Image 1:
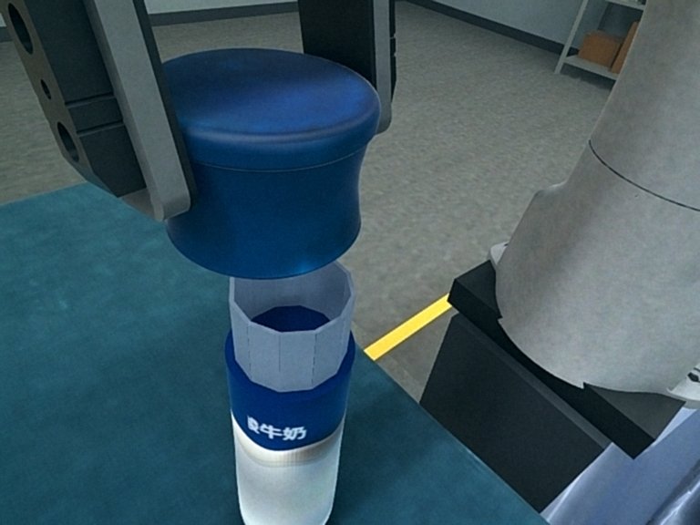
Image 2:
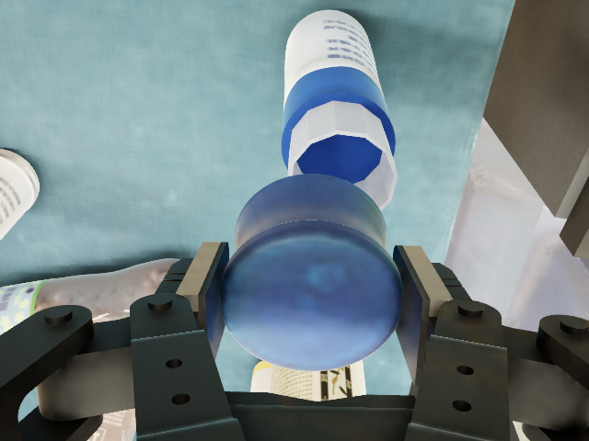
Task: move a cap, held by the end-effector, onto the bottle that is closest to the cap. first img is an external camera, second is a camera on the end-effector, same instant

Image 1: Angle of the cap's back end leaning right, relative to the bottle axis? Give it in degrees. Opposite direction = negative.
0

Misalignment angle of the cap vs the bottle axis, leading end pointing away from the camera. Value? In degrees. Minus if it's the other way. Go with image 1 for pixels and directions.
0

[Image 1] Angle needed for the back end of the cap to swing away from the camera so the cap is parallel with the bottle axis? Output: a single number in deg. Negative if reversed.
0

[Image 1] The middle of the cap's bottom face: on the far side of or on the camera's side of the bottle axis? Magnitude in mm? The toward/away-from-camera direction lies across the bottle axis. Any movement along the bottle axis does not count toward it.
9.0 mm to the camera's side

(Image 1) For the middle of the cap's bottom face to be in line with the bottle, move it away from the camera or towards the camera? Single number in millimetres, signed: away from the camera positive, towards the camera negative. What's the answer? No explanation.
9.0
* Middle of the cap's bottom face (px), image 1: [266, 215]
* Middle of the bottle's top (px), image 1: [292, 286]
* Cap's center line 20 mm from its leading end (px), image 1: [264, 140]
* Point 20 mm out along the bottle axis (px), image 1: [294, 237]
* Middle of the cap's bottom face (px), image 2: [310, 240]
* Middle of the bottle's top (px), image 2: [341, 181]
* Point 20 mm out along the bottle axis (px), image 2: [345, 210]
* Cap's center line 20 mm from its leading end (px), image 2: [310, 280]
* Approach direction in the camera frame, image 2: [0.02, -0.54, 0.84]
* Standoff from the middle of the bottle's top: 34.1 mm
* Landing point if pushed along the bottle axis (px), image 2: [310, 186]
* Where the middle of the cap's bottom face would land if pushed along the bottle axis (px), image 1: [268, 308]
